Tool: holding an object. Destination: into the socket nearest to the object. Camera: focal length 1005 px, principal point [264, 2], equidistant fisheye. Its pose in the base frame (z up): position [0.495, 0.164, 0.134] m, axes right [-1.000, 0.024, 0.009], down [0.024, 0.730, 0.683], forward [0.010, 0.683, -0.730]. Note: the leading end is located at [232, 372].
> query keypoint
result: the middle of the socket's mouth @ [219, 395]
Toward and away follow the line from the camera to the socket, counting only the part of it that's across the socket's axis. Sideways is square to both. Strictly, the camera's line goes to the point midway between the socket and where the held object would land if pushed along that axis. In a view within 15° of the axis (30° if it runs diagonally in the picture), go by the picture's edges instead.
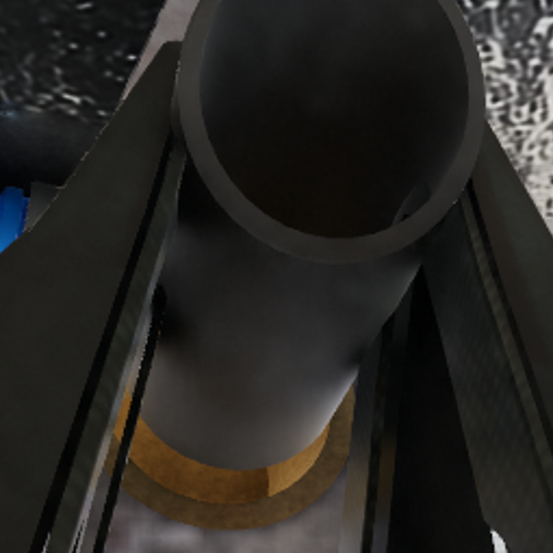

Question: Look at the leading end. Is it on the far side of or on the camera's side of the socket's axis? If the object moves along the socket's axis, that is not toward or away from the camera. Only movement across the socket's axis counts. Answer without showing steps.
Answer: Far side

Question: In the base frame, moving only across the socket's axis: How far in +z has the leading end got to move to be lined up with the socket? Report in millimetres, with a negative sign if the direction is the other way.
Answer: 1.6

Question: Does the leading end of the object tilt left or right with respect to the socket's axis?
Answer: Right

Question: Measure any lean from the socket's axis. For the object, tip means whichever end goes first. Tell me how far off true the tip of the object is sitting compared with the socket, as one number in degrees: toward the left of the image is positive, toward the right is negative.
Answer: -4°

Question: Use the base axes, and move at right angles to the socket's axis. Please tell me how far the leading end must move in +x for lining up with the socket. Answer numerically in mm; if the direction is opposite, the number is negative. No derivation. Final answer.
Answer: 0.8

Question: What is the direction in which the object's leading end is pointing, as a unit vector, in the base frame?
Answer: [0.21, 0.98, 0.02]

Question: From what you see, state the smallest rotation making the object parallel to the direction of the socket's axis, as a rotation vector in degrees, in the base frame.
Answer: [-1, 0, -4]
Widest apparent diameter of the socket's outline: 231 px
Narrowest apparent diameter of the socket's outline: 201 px
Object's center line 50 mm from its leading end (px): [328, 109]
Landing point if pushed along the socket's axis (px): [226, 384]
